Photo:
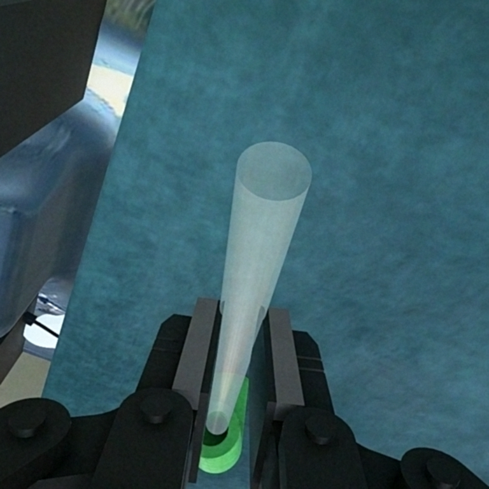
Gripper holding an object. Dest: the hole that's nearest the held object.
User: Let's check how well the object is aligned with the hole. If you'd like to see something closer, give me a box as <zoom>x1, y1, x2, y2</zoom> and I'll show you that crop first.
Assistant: <zoom>170, 380, 270, 480</zoom>
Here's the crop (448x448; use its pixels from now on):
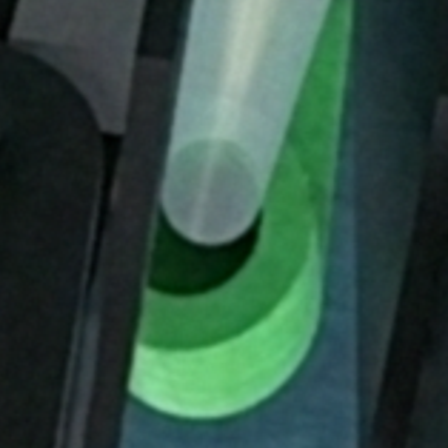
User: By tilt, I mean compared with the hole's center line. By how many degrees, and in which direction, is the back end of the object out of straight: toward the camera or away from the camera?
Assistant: 7.7°, toward the camera
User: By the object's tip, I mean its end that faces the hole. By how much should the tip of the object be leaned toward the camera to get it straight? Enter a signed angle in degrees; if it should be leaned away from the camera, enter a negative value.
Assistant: 7.7°
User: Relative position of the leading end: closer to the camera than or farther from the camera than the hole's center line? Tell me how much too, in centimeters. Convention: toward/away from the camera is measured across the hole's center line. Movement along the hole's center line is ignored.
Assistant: 0.1 cm farther
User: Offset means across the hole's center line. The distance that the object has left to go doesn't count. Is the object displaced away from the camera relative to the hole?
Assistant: Yes
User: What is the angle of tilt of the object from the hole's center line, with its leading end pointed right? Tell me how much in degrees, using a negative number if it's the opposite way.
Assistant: -4.6
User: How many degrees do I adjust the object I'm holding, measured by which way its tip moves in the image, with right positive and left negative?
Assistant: 4.6°
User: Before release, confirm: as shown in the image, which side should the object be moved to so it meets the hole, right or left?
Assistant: Left
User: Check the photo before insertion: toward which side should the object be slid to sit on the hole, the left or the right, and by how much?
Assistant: The left, 3 mm
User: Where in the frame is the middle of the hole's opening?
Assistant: [186, 216]
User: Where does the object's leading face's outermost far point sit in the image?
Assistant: [199, 138]
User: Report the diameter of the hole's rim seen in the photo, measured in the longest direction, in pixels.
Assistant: 157
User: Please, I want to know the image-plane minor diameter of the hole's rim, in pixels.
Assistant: 148
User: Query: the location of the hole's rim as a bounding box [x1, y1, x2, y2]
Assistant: [111, 140, 261, 296]
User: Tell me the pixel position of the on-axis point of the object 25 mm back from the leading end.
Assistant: [222, 141]
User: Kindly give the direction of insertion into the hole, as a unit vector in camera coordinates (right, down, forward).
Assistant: [0.02, 0.60, 0.80]
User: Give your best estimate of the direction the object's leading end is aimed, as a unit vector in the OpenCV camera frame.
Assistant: [-0.09, 0.51, 0.85]
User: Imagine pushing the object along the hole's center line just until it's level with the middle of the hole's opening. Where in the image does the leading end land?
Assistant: [214, 202]
